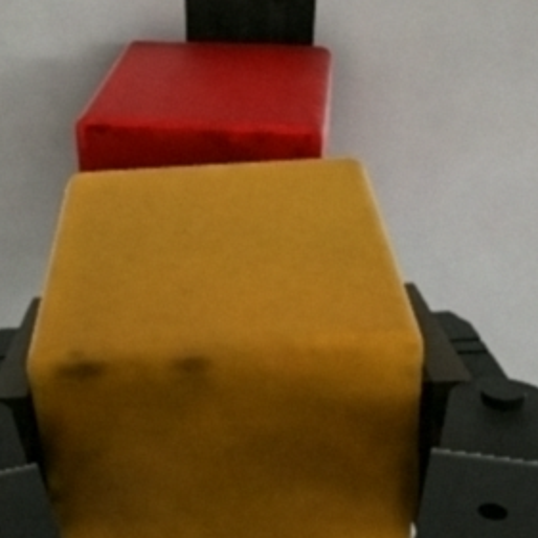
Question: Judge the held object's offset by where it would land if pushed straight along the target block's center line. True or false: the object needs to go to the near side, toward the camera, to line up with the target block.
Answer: False

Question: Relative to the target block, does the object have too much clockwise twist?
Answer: No.

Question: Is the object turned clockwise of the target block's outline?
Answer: No.

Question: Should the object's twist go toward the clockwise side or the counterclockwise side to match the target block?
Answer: clockwise

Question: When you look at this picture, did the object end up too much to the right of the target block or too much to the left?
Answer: right

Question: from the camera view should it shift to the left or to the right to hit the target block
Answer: to the left

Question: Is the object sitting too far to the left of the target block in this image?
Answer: No

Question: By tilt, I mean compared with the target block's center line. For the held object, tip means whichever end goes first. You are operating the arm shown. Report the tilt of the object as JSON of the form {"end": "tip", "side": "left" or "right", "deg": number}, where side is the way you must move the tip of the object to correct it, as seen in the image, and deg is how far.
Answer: {"end": "tip", "side": "right", "deg": 9.8}

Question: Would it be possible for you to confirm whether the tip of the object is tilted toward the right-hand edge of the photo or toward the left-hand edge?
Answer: It is tilted toward the left-hand edge.

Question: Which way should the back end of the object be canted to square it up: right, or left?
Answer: It should be canted left.
